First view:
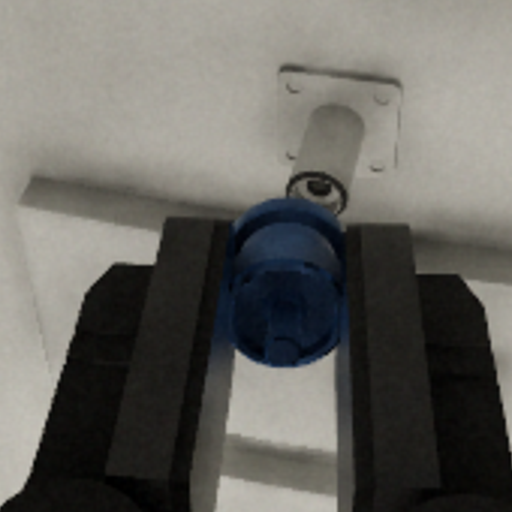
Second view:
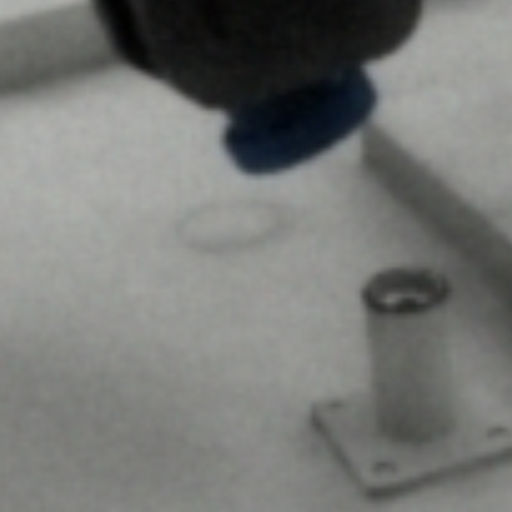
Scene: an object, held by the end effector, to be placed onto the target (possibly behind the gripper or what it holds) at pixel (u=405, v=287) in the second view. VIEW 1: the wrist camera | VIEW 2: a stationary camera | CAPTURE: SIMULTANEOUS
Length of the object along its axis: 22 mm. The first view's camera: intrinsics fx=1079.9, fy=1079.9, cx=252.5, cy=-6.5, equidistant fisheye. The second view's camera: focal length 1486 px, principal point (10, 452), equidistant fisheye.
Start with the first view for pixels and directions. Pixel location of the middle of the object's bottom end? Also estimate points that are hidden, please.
(288, 251)

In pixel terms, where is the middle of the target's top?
(315, 198)

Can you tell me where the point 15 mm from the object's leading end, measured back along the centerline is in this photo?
(283, 316)

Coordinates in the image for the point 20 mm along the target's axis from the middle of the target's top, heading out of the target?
(282, 308)

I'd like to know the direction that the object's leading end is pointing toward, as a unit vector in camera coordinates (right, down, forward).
[0.06, -0.22, 0.97]

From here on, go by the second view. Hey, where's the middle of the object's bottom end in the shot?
(309, 133)

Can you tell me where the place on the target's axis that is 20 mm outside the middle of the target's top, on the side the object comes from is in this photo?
(384, 92)

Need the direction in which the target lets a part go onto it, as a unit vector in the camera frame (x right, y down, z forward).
[0.22, 0.81, 0.54]

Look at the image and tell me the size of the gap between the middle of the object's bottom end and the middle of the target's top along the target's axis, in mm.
17.8

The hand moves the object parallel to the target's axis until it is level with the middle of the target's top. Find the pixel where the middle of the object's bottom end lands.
(332, 306)

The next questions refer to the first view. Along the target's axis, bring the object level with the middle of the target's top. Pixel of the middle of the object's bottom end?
(317, 155)

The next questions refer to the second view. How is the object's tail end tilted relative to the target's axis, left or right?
Left

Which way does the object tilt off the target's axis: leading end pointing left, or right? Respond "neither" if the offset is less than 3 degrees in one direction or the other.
Right

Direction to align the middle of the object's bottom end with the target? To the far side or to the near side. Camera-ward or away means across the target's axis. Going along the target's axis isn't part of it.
Far side

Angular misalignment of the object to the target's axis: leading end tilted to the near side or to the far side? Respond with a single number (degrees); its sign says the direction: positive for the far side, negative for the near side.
-3

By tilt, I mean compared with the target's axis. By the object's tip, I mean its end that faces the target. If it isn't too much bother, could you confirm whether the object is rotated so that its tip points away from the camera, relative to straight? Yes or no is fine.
No

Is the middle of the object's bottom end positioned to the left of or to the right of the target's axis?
Left

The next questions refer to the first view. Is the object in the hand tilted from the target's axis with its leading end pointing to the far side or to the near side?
Far side

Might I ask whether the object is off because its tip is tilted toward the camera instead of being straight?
No
